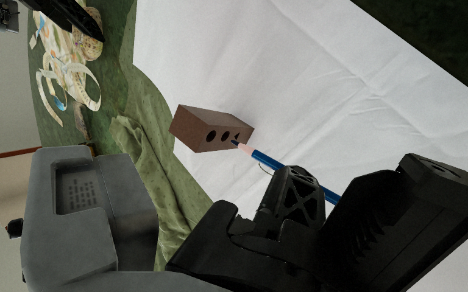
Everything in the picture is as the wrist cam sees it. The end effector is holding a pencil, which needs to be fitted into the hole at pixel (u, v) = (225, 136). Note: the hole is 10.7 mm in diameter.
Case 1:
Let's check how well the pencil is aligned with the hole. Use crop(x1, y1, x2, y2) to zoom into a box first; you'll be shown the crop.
crop(170, 90, 270, 190)
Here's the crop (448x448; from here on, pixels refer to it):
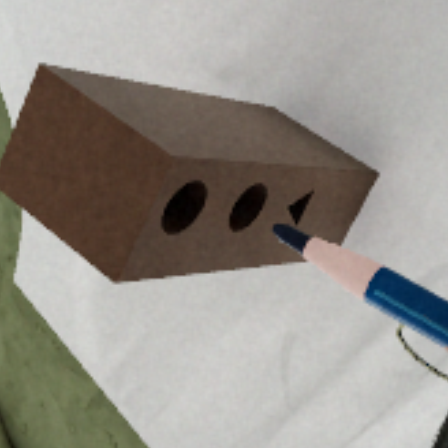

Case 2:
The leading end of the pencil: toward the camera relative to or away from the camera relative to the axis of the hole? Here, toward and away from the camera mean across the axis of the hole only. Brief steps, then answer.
Leading end at [273, 226], hole at [248, 207]
Gap along the axis ≈ 10.5 mm
Pushed straight in, it lands at [230, 196]
Its miss has a component of 20.6 px toward the camera
Scale that way ≈ 2.55 px/mm
Offset = 20.6 / 2.55 = 8.1 mm
Answer: toward

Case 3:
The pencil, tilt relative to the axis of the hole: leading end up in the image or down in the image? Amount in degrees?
5° down

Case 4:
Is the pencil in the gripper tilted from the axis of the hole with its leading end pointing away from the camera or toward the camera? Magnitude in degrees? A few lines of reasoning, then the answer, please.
If it were straight, the pencil would be seen about 64° from end-on
It's seen about 66° from end-on
Its rear end leans 66 - 64 = 2° away from the camera, so its leading end points toward the camera
Answer: 2° toward

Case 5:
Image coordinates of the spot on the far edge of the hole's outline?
[258, 214]

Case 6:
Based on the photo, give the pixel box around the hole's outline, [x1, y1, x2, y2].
[228, 183, 267, 231]

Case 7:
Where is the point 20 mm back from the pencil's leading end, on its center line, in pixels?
[368, 280]

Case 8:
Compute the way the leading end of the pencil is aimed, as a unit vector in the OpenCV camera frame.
[-0.80, -0.46, 0.38]
